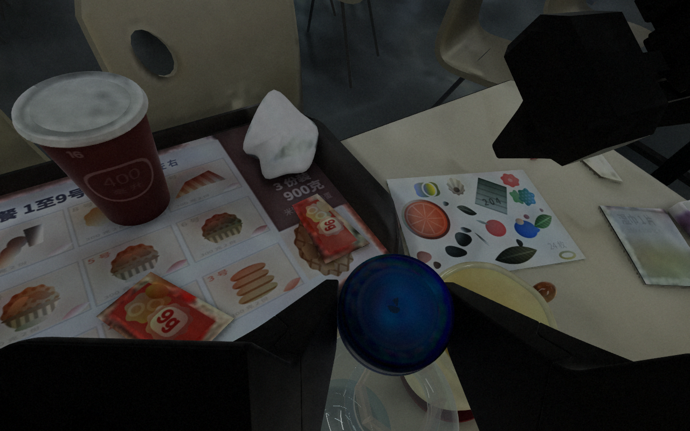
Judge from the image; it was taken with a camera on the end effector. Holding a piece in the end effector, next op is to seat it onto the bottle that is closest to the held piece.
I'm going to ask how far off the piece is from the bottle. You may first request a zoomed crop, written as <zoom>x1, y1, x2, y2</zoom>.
<zoom>200, 111, 520, 431</zoom>
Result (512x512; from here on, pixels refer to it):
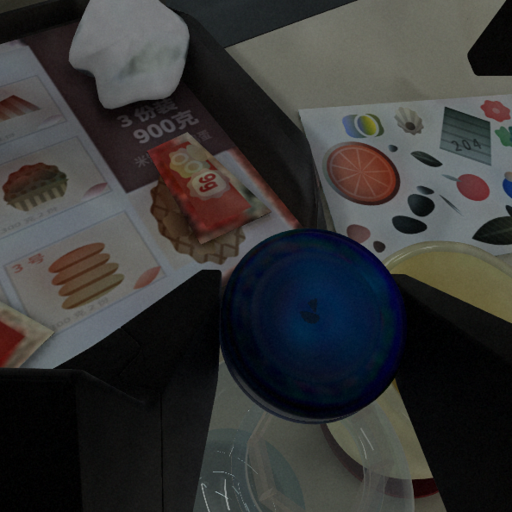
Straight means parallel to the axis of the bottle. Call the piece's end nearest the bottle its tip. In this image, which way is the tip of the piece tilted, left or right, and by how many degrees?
Right, 7 degrees
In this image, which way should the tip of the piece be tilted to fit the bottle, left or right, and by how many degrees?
Left, 7 degrees
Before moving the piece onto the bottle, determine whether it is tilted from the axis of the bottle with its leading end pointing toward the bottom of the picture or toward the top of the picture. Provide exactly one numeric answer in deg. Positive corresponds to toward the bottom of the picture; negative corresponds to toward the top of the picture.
-10
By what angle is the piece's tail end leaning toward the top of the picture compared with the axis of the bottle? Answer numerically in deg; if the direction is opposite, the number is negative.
-10
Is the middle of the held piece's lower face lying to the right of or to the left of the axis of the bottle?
Left
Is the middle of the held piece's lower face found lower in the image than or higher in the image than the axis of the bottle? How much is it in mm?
Higher, 17.7 mm
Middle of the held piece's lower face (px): (303, 331)
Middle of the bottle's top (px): (325, 447)
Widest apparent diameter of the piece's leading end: 177 px
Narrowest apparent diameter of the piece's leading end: 164 px
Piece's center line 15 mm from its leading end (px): (314, 314)
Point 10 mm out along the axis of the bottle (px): (340, 437)
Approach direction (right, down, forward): [-0.13, 0.59, 0.79]
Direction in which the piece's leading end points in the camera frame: [-0.01, 0.46, 0.89]
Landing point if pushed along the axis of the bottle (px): (287, 354)
